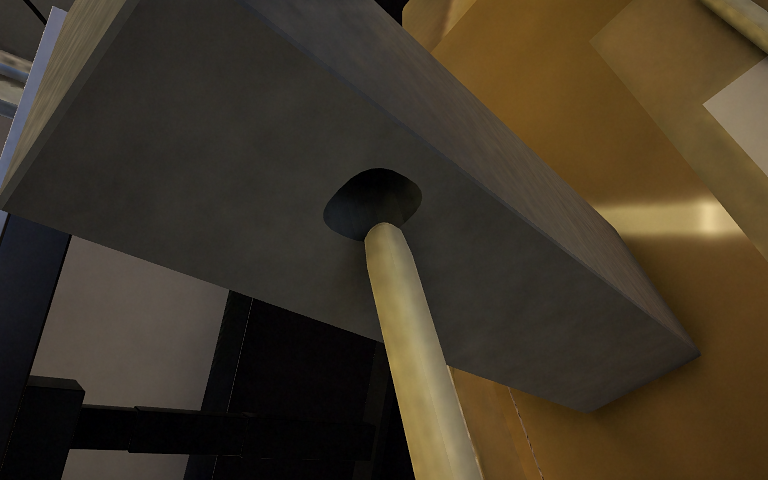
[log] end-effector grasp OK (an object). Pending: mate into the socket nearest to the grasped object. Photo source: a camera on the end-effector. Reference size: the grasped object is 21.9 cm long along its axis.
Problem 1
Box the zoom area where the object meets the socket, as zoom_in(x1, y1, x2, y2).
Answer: zoom_in(210, 100, 590, 480)
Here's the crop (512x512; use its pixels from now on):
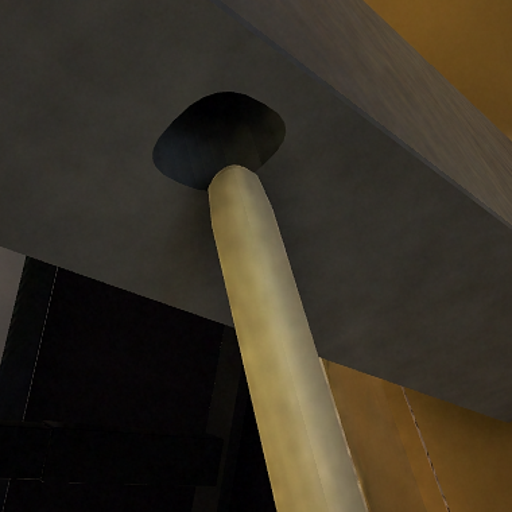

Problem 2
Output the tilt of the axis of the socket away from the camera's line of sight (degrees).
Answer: 46°

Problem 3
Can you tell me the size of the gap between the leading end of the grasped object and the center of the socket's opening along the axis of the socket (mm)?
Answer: 1.3 mm

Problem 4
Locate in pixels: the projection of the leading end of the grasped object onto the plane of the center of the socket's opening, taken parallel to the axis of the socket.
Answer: (227, 161)

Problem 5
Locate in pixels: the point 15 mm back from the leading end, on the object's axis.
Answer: (292, 404)

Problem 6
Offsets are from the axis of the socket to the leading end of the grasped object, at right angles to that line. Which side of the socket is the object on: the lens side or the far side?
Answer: the far side

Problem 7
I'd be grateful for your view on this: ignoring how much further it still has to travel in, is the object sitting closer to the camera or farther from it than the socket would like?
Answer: farther

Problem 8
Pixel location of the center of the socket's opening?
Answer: (219, 144)

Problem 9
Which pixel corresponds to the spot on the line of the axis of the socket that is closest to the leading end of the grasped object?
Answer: (223, 158)

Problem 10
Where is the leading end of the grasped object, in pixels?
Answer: (231, 175)

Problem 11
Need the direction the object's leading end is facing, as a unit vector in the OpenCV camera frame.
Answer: [-0.22, -0.81, 0.54]

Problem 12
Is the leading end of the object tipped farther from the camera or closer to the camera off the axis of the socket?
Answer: Closer

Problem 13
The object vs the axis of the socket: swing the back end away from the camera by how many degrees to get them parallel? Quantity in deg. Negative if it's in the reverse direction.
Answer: -7

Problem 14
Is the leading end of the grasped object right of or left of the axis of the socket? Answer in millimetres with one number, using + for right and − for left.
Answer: 0.1

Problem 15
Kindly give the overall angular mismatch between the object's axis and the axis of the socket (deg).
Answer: 7°
